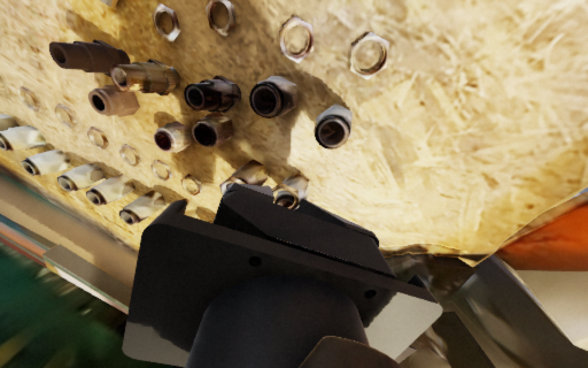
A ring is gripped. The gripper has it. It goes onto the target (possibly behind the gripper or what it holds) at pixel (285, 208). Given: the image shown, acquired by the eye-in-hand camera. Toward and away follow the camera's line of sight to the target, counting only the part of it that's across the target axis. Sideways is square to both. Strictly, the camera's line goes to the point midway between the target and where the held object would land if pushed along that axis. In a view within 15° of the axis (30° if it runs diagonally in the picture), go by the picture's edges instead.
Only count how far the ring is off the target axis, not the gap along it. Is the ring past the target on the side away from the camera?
No
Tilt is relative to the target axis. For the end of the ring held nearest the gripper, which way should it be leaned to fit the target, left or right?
left
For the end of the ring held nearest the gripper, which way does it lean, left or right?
right
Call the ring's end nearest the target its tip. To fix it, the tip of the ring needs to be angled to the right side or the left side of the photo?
It needs to be angled to the right side.
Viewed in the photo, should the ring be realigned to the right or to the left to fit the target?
Right
